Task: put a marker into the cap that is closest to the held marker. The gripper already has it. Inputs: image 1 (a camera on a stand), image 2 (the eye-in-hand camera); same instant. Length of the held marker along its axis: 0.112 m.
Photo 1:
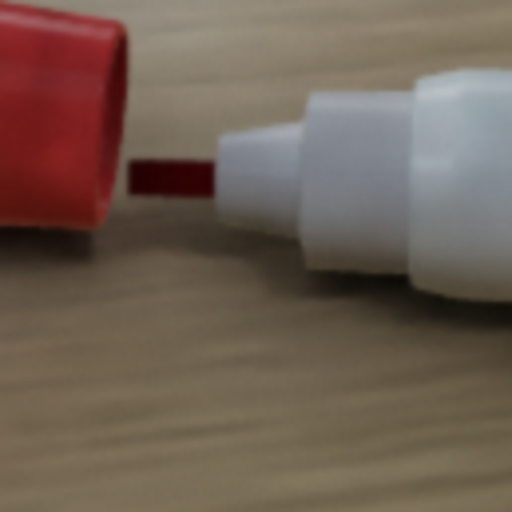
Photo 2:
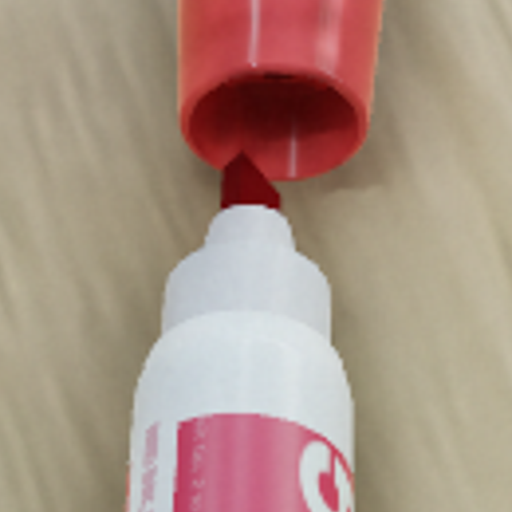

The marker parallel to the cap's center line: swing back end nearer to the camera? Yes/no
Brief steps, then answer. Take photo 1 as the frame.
If it were straight, the marker would be seen about 84° from end-on
It's seen about 81° from end-on
Its back end leans 84 - 81 = 3° nearer to the camera, so its leading end points further from the camera
Answer: No
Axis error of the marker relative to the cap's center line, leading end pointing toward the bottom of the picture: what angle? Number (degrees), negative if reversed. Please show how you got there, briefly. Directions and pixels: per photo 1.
Leading end at (131, 177)
20 mm back along its center line: (406, 183)
If it were straight, that would be at (405, 208)
The difference has a component of 25.7 px toward the top of the picture
At about 13.93 px/mm, that's 25.7 / 13.93 = 1.8 mm
Its back end leans asin(1.8 / 20) = 5° that way, so its leading end points toward the bottom of the picture
Answer: 5
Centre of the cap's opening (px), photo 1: (112, 125)
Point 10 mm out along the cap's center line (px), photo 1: (248, 141)
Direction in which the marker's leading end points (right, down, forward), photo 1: [-0.99, -0.02, 0.14]
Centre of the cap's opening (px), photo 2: (273, 126)
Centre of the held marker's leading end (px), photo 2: (244, 165)
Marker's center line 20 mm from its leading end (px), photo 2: (236, 363)
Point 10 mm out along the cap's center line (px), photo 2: (267, 231)
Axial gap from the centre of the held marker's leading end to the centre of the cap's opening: 1.8 mm
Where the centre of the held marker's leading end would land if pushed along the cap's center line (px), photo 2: (245, 147)
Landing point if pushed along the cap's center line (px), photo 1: (106, 174)
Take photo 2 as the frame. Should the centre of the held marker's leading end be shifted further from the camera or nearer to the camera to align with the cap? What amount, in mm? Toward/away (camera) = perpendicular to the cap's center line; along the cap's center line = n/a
Nearer, 2.9 mm
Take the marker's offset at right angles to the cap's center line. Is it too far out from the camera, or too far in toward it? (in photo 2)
Too far out from the camera, 2.9 mm.
